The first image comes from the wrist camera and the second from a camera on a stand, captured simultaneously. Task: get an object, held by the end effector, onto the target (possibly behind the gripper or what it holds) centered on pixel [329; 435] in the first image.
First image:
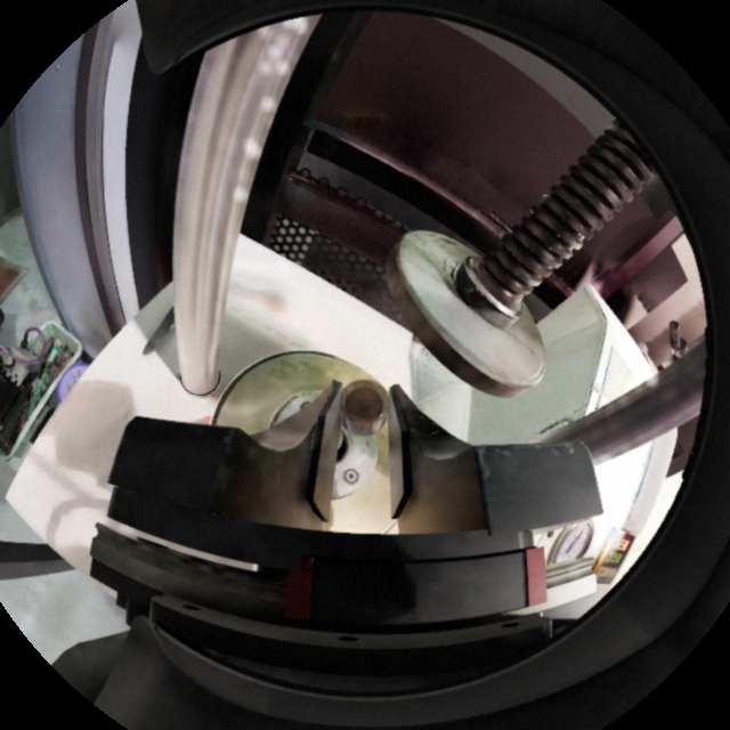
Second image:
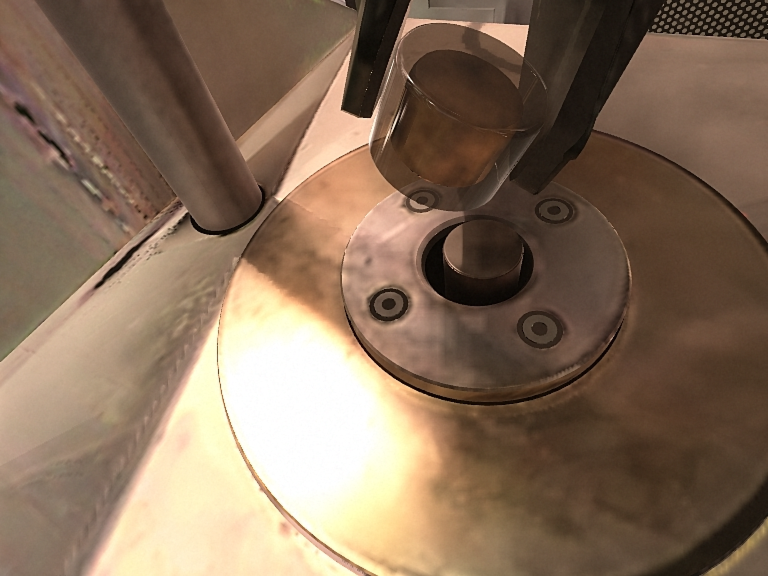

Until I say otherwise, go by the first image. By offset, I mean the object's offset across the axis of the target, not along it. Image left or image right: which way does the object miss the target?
Image right

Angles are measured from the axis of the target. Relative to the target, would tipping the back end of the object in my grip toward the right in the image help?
Yes

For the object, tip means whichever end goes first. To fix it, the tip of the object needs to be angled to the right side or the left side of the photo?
It needs to be angled to the left side.

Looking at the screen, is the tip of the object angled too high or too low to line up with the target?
Too low

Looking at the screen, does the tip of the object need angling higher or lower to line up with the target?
Higher

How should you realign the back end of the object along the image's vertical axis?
Tilt it down

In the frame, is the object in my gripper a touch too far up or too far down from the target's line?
up

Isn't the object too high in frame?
Yes

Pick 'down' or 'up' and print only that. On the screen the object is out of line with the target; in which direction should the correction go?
down
